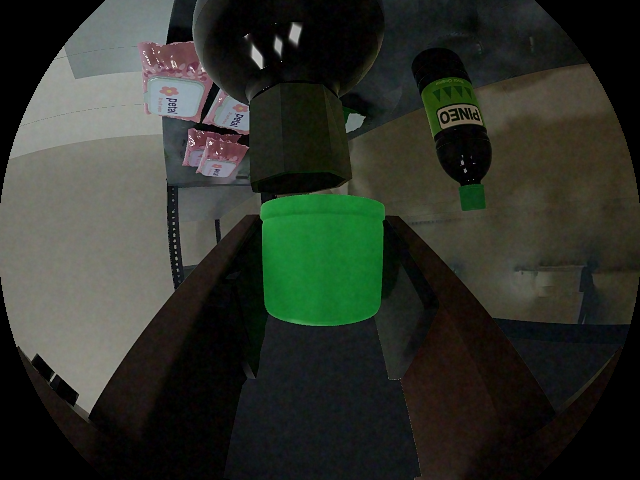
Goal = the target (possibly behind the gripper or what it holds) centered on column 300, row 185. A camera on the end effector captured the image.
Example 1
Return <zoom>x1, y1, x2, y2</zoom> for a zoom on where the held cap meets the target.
<zoom>210, 120, 450, 360</zoom>
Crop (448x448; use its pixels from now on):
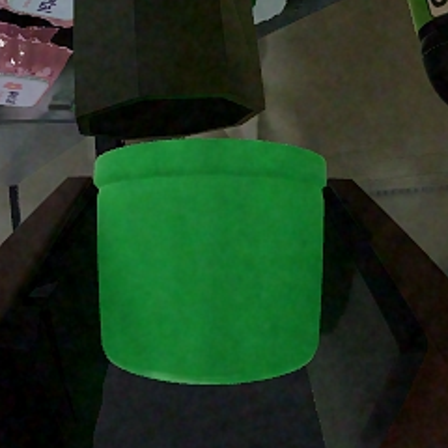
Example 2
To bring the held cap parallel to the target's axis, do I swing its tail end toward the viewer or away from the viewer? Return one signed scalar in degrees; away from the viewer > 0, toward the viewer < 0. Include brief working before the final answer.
Leading end at (210, 164)
20 mm back along its center line: (210, 315)
If it were straight, that would be at (224, 312)
The difference has a component of 2.4 px toward the viewer
At about 1.86 px/mm, that's 2.4 / 1.86 = 1.3 mm
Its tail end leans asin(1.3 / 20) = 4° that way, so its leading end points away from the viewer
Answer: 4
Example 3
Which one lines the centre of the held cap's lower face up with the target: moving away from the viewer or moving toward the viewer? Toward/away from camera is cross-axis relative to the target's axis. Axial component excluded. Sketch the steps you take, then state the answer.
Leading end at (210, 164), target at (168, 121)
Gap along the axis ≈ 5.9 mm
Pushed straight on, it lands at (205, 121)
Its miss has a component of 3.6 px away from the viewer
Scale that way ≈ 1.62 px/mm
Offset = 3.6 / 1.62 = 2.2 mm
Answer: Toward
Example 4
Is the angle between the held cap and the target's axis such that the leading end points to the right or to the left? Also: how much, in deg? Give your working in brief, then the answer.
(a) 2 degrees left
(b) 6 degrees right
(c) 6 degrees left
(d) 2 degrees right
Leading end at (210, 164)
20 mm back along its center line: (210, 315)
If it were straight, that would be at (224, 312)
The difference has a component of 15.1 px to the left
At about 7.46 px/mm, that's 15.1 / 7.46 = 2.0 mm
Its tail end leans asin(2.0 / 20) = 6° that way, so its leading end points to the right
Answer: b
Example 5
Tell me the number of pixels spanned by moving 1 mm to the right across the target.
7.8
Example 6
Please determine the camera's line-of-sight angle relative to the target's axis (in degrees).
77
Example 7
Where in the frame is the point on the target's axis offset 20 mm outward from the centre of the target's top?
(184, 276)
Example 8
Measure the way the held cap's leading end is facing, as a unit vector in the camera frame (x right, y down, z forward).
[0.00, -1.00, 0.03]
